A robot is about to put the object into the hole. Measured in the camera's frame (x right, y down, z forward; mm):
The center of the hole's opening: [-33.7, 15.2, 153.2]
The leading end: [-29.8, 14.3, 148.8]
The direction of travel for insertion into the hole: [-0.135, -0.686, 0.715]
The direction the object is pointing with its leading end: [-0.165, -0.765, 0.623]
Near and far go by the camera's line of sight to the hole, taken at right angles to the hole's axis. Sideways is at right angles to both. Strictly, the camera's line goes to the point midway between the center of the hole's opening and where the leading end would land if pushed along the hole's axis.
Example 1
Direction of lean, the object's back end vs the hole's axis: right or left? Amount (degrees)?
right, 3 degrees
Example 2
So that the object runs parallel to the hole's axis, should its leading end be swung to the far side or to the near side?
far side
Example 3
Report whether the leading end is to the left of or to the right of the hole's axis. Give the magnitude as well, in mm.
right, 2.9 mm
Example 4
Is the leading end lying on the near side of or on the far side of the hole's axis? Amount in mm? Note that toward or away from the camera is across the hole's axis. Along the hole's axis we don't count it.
near side, 4.1 mm
